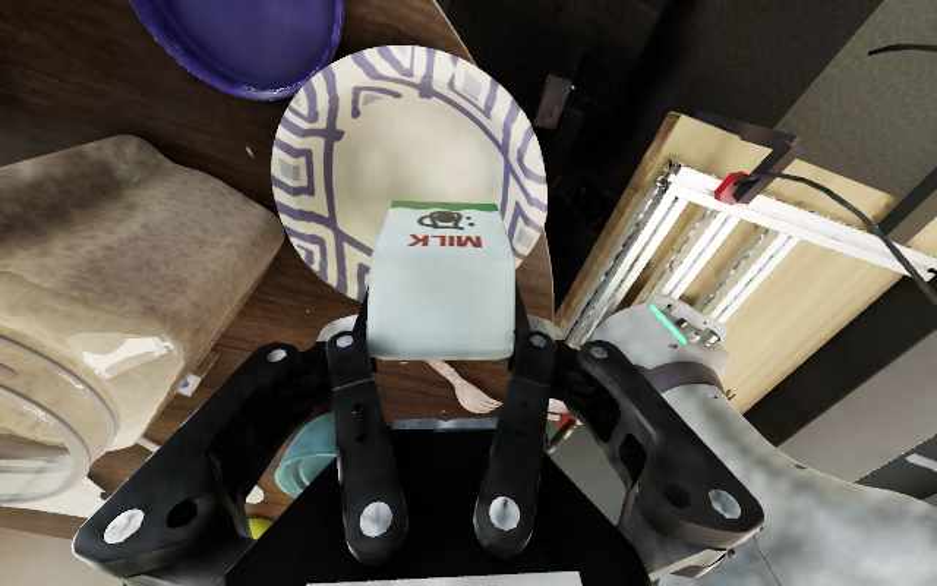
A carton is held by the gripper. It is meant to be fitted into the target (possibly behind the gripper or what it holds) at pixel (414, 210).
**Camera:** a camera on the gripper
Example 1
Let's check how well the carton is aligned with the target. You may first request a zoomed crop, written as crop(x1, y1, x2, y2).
crop(220, 0, 800, 580)
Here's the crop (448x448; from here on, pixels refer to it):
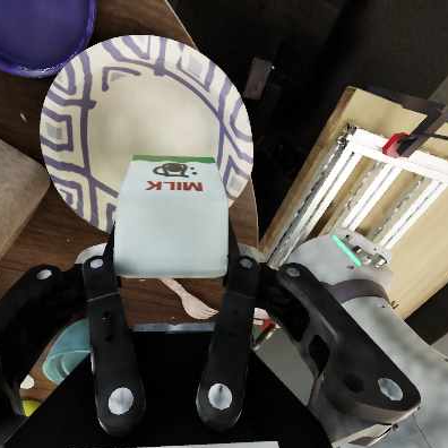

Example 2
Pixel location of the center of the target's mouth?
(150, 162)

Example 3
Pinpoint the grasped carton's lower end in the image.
(173, 191)

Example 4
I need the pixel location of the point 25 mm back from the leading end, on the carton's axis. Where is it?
(173, 210)

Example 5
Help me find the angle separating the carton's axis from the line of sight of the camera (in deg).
28.2

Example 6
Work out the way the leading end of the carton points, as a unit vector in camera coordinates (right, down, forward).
[-0.05, -0.58, 0.81]

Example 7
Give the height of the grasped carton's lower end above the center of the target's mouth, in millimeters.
27.2

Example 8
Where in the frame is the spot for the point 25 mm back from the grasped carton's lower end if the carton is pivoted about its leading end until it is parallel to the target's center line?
(173, 210)

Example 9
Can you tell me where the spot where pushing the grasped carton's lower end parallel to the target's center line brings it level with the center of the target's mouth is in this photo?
(173, 174)

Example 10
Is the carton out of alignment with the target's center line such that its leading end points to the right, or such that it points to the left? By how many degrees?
0.1° right

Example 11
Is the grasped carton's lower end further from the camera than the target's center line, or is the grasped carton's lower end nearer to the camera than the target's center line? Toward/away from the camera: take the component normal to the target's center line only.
Further

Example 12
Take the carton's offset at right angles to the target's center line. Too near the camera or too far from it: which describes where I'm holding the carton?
Too far from it.

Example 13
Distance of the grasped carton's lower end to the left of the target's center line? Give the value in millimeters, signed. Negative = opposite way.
-17.8
